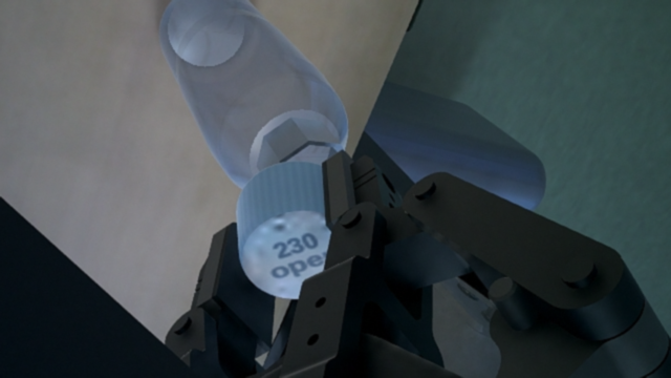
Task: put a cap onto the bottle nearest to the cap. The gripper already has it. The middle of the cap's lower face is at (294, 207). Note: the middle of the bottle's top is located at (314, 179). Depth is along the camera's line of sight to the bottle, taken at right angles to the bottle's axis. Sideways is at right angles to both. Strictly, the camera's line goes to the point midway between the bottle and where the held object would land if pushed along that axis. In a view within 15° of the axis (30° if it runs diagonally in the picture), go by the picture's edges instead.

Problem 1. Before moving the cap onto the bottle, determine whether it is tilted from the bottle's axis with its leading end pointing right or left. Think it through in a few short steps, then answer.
Leading end at (294, 207)
20 mm back along its center line: (299, 251)
If it were straight, that would be at (317, 244)
The difference has a component of 18.6 px left
At about 3.7 px/mm, that's 18.6 / 3.7 = 5.0 mm
Its tail end leans asin(5.0 / 20) = 14° that way, so its leading end points right
Answer: right
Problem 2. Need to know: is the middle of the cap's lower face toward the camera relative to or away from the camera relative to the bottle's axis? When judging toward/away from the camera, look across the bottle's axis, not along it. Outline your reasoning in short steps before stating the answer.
Leading end at (294, 207), bottle at (314, 179)
Gap along the axis ≈ 15.8 mm
Pushed straight on, it lands at (278, 182)
Its miss has a component of 17.8 px toward the camera
Scale that way ≈ 2.61 px/mm
Offset = 17.8 / 2.61 = 6.8 mm
Answer: toward
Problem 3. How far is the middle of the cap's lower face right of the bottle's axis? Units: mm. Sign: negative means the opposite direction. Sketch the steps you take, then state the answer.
Leading end at (294, 207), bottle at (314, 179)
Gap along the axis ≈ 15.8 mm
Pushed straight on, it lands at (278, 182)
Its miss has a component of 31.1 px left
Scale that way ≈ 3.15 px/mm
Offset = 31.1 / 3.15 = 9.9 mm
Answer: -9.9
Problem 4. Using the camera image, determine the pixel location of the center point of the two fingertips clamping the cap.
(298, 225)
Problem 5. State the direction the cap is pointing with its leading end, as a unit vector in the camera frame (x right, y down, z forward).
[-0.12, -0.58, 0.81]
